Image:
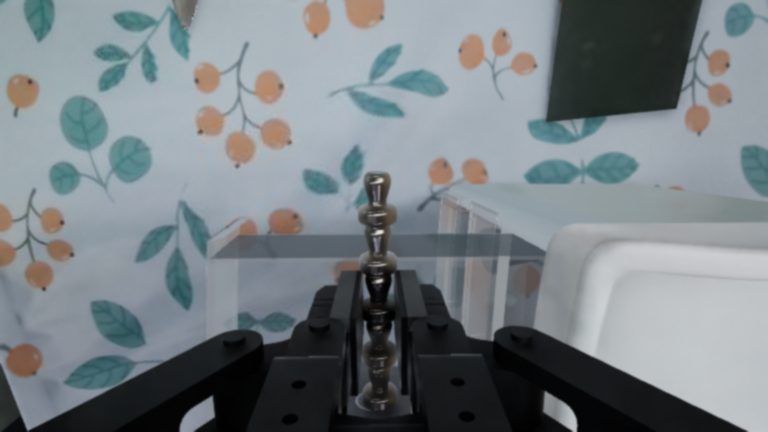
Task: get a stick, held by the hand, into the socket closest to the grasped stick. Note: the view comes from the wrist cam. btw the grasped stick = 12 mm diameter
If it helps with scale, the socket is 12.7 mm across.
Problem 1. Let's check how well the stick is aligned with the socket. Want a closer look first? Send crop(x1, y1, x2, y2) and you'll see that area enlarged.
crop(290, 262, 460, 432)
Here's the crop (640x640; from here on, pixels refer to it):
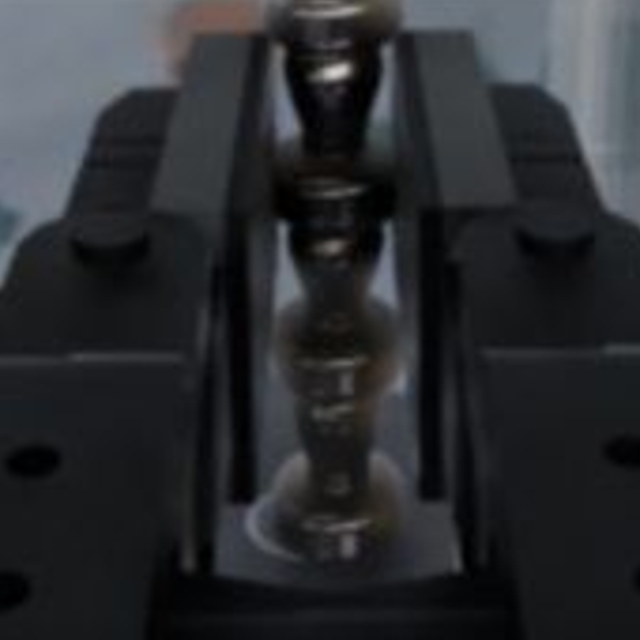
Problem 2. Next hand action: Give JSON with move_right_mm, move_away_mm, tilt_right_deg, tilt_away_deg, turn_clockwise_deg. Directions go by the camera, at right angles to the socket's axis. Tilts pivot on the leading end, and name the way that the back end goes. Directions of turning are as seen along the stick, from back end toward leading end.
{"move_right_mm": -1.5, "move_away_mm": 5.2, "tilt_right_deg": 0, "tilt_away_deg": 6, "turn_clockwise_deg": 0}
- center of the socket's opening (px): [322, 519]
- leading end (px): [339, 531]
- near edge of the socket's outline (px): [322, 556]
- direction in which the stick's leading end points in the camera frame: [0.01, 0.97, 0.24]
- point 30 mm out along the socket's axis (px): [318, 209]
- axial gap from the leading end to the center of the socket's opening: 1.8 mm
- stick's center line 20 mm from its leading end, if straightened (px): [336, 319]
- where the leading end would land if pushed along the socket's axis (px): [339, 549]
